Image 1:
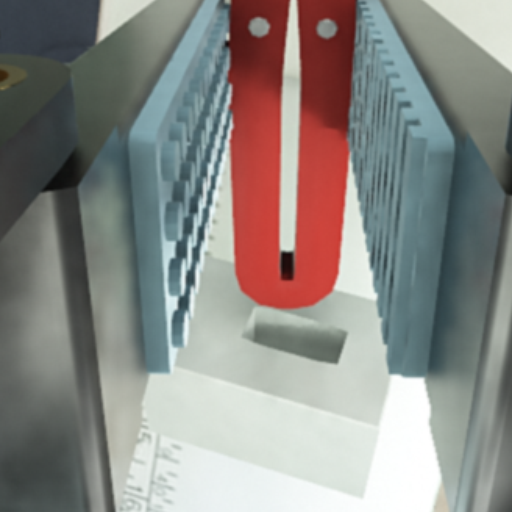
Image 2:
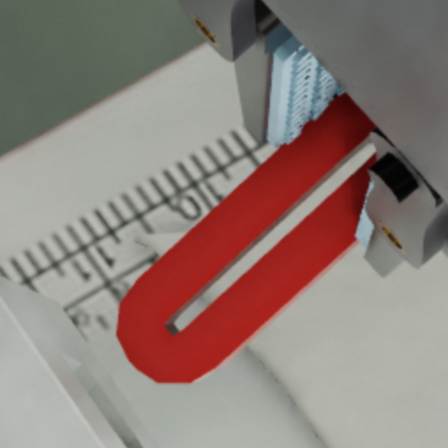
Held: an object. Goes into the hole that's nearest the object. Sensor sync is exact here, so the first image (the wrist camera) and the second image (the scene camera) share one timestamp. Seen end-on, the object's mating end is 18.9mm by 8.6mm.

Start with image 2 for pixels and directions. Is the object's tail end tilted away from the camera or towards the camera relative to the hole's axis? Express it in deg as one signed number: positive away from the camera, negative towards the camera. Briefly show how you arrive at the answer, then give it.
If it were straight, the object would be seen about 78° from end-on
It's seen about 78° from end-on
Its tail end leans 78 - 78 = 0°
=> 0
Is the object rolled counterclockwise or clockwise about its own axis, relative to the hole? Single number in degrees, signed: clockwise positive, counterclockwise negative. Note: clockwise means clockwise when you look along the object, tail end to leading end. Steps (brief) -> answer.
Across its leading end, its midline runs from (115, 337) to (159, 388)
Matched to the hole, that would run from (118, 338) to (156, 387)
So it's rolled about 17° counterclockwise
=> -17
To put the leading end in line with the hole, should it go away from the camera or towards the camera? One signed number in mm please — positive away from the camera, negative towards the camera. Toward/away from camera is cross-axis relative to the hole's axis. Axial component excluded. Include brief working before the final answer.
Image 2: leading end at (137, 362), hole at (104, 405)
Image 1: leading end at (286, 294), hole at (294, 334)
Let g be the gap along the axis, d the offset away from image 2's camera, and s the offset downward in image 2
s ≈ -1.8 mm
In image 2 it looks 8.3 mm out along the axis: 0.97 g + 0.23 d = 8.3
In image 1 it looks 7.5 mm out along the axis: 0.63 g + 0.77 d + 0.13 s = 7.5
Solving: g = 7.7 mm, d = 3.8 mm
=> -3.8
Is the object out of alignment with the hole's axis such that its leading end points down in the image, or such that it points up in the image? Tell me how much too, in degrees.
Down, 2 degrees
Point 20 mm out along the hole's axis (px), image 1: (301, 263)
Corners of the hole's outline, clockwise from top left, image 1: (255, 304), (348, 329), (336, 366), (239, 339)
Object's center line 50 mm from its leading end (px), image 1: (292, 69)
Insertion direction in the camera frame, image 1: [-0.06, 0.75, 0.66]
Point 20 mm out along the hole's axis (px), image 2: (198, 325)
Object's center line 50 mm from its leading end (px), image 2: (367, 152)
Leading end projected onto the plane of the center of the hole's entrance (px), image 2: (101, 393)
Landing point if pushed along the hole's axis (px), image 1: (284, 319)
